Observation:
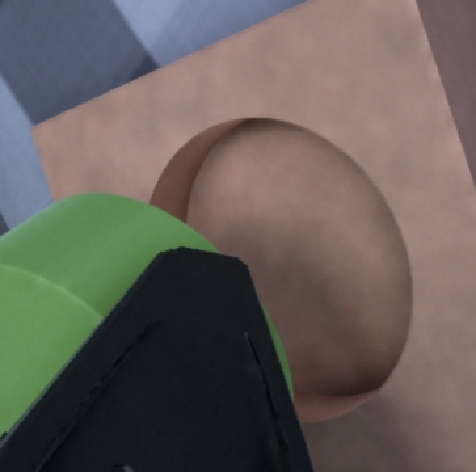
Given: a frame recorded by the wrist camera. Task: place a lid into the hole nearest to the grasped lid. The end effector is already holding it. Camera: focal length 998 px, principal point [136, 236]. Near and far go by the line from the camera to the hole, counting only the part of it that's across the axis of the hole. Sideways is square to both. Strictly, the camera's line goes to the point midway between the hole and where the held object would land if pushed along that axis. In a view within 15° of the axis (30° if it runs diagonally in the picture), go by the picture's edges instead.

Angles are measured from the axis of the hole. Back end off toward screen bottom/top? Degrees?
Toward screen bottom, 11.8°
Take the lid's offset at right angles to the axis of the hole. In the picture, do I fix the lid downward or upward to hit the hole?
Fix it upward in the picture.
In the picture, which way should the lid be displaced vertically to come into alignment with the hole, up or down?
Up
